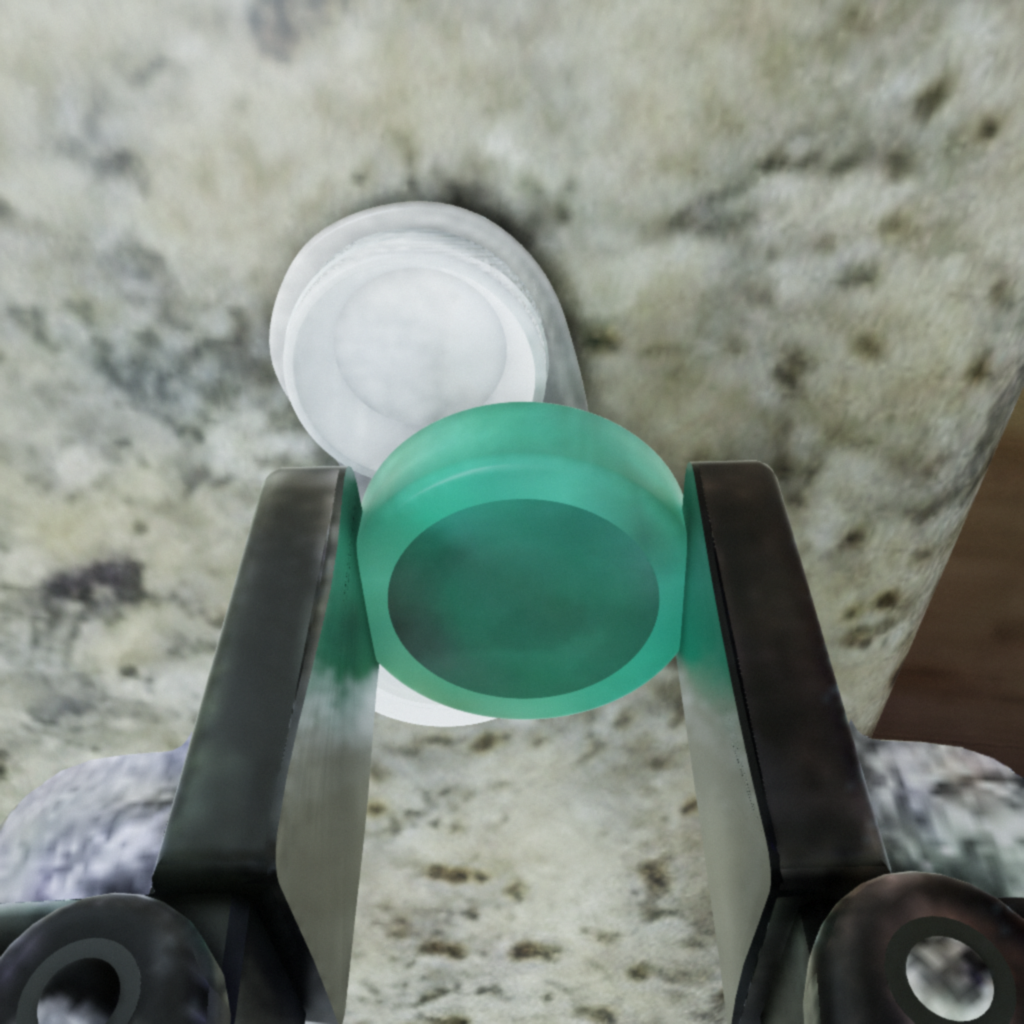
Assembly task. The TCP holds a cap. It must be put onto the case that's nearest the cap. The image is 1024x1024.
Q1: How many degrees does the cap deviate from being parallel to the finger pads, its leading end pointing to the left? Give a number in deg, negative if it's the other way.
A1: 0
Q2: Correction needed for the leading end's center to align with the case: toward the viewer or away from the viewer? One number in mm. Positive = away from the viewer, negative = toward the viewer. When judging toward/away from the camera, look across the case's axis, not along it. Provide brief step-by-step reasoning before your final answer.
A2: Leading end at (523, 540), case at (414, 379)
Gap along the axis ≈ 16.0 mm
Pushed straight on, it lands at (524, 450)
Its miss has a component of 59.7 px away from the viewer
Scale that way ≈ 8.39 px/mm
Offset = 59.7 / 8.39 = 7.1 mm
=> -7.1
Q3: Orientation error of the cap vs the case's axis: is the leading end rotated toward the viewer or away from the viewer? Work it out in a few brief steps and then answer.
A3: Leading end at (523, 540)
10 mm back along its center line: (523, 614)
If it were straight, that would be at (522, 609)
The difference has a component of 4.6 px away from the viewer
At about 8.95 px/mm, that's 4.6 / 8.95 = 0.5 mm
Its rear end leans asin(0.5 / 10) = 3° that way, so its leading end points toward the viewer
=> toward
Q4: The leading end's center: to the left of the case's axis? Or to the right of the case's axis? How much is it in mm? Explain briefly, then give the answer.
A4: Leading end at (523, 540), case at (414, 379)
Gap along the axis ≈ 16.0 mm
Pushed straight on, it lands at (524, 450)
Its miss has a component of 115.9 px to the right
Scale that way ≈ 9.64 px/mm
Offset = 115.9 / 9.64 = 12.0 mm
=> 12.0 mm right
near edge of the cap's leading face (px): (543, 400)
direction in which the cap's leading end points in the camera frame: [0.01, -0.61, 0.79]
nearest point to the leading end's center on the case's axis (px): (398, 463)
